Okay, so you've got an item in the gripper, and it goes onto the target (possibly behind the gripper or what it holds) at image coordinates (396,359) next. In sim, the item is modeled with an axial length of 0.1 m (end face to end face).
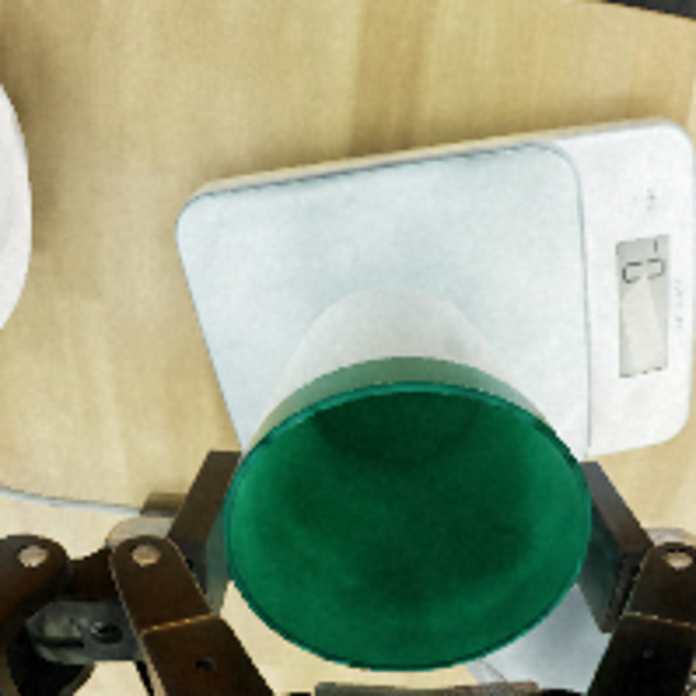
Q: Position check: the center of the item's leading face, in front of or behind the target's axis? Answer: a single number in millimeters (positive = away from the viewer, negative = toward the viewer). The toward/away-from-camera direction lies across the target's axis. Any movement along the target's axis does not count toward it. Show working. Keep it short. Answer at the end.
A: Leading end at (391, 375), target at (396, 359)
Gap along the axis ≈ 26.3 mm
Pushed straight on, it lands at (393, 338)
Its miss has a component of 20.2 px toward the viewer
Scale that way ≈ 2.25 px/mm
Offset = 20.2 / 2.25 = 9.0 mm
=> -9.0
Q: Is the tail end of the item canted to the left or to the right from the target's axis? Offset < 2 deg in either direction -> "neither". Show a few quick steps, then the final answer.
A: Leading end at (391, 375)
50 mm back along its center line: (397, 442)
If it were straight, that would be at (385, 471)
The difference has a component of 10.7 px to the right
At about 3.73 px/mm, that's 10.7 / 3.73 = 2.9 mm
Its tail end leans asin(2.9 / 50) = 3° that way, so its leading end points to the left
=> right
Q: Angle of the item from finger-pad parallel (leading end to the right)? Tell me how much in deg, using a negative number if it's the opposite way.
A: -1
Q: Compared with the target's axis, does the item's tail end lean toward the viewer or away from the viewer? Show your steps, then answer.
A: If it were straight, the item would be seen about 32° from end-on
It's seen about 21° from end-on
Its tail end leans 32 - 21 = 11° toward the viewer, so its leading end points away from the viewer
=> toward
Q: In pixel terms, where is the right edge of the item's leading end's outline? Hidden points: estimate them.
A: (483, 377)
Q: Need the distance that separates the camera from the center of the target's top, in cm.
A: 24.4 cm
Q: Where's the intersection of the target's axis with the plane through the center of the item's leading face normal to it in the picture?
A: (394, 397)
